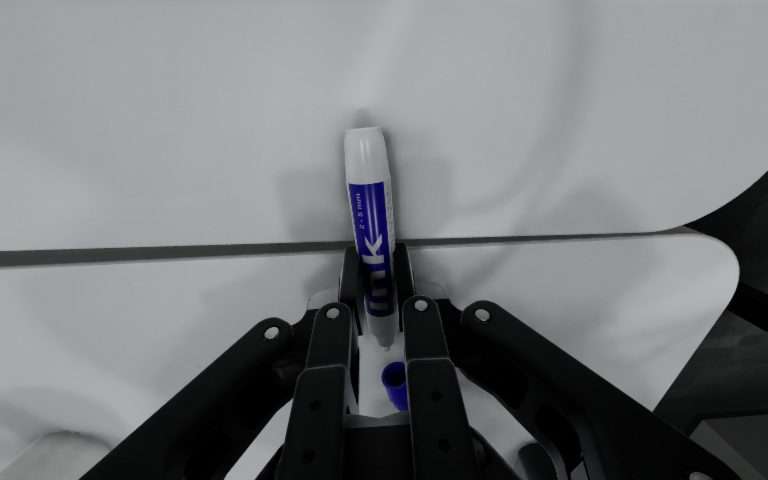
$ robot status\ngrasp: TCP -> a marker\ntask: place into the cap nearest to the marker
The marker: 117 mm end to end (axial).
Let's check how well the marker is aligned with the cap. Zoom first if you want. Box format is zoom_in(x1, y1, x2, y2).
zoom_in(330, 280, 460, 410)
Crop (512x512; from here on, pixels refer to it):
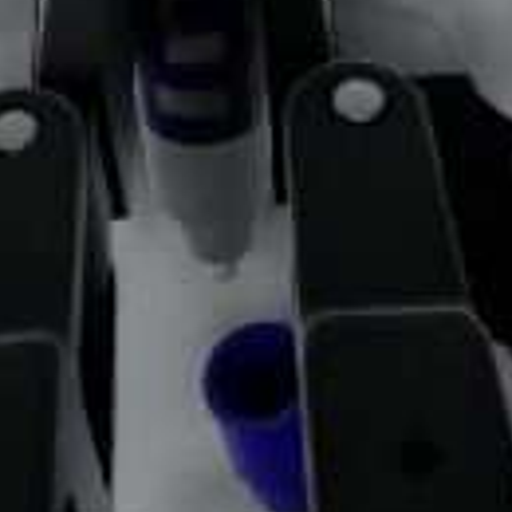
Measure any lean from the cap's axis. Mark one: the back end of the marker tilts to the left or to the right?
right
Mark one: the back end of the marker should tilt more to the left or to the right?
left
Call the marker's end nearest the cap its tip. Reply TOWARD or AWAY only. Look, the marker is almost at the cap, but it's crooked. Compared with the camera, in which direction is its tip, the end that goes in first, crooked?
AWAY
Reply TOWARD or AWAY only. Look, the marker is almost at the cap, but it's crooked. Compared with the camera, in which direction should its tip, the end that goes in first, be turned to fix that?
TOWARD
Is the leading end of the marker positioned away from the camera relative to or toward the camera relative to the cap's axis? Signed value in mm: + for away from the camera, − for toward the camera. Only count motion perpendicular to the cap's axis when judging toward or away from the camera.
-0.2
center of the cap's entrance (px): (259, 373)
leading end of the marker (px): (224, 271)
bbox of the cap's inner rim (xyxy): [213, 330, 306, 419]
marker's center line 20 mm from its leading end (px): (213, 169)
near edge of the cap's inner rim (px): (273, 415)
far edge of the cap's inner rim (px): (246, 334)
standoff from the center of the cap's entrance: 23.7 mm
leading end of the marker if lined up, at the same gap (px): (224, 269)
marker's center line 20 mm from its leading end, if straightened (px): (190, 171)
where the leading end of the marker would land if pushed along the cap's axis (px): (258, 375)
